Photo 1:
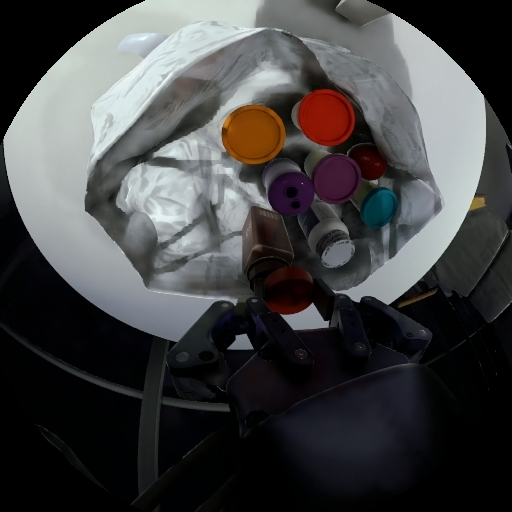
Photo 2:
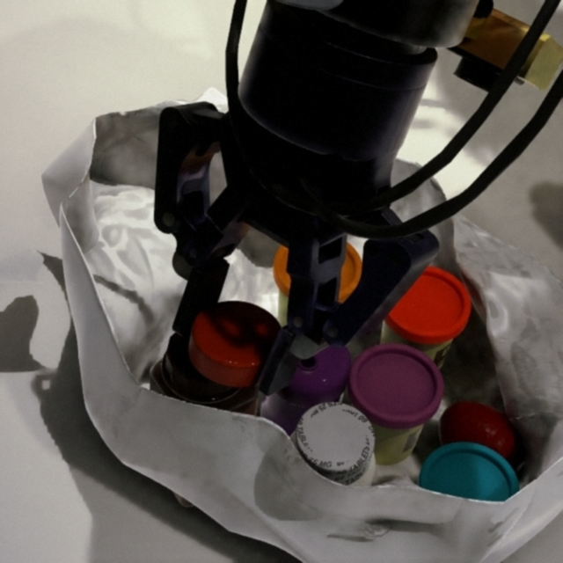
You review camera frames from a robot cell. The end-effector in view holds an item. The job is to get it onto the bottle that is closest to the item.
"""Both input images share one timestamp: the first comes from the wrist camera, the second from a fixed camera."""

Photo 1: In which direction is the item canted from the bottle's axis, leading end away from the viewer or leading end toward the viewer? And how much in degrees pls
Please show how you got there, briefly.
Leading end at (288, 286)
10 mm back along its center line: (289, 294)
If it were straight, that would be at (289, 295)
The difference has a component of 1.1 px toward the viewer
At about 0.69 px/mm, that's 1.1 / 0.69 = 1.6 mm
Its rear end leans asin(1.6 / 10) = 9° that way, so its leading end points away from the viewer
Answer: 9° away

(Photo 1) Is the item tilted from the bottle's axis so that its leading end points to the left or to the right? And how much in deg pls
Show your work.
Leading end at (288, 286)
10 mm back along its center line: (289, 294)
If it were straight, that would be at (289, 295)
The difference has a component of 0.1 px to the left
At about 1.2 px/mm, that's 0.1 / 1.2 = 0.1 mm
Its rear end leans asin(0.1 / 10) = 1° that way, so its leading end points to the right
Answer: 1° right

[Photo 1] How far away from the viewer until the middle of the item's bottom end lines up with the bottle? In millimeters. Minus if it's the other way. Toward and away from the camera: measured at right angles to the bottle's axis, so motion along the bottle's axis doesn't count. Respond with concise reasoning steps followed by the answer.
Photo 1: leading end at (288, 286), bottle at (270, 284)
Photo 2: leading end at (234, 352), bottle at (205, 350)
Let g be the gap along the axis, d the offset away from photo 1's camera, and s the offset to the right in photo 1
s ≈ 14.7 mm
In photo 1 it looks 4.3 mm out along the axis: 0.77 g + 0.63 d - 0.04 s = 4.3
In photo 2 it looks -0.1 mm out along the axis: 0.59 g - 0.73 d - 0.34 s = -0.1
Solving: g = 7.1 mm, d = -1.0 mm
Answer: 1.0
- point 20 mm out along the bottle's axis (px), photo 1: (273, 302)
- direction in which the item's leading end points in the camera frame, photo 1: [-0.01, -0.54, 0.84]
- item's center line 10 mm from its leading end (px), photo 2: (237, 337)
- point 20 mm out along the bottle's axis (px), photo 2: (207, 325)
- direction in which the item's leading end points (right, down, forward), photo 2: [-0.14, 0.74, 0.66]
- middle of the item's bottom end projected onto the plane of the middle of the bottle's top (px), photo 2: (234, 361)
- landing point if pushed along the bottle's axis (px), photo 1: (286, 280)
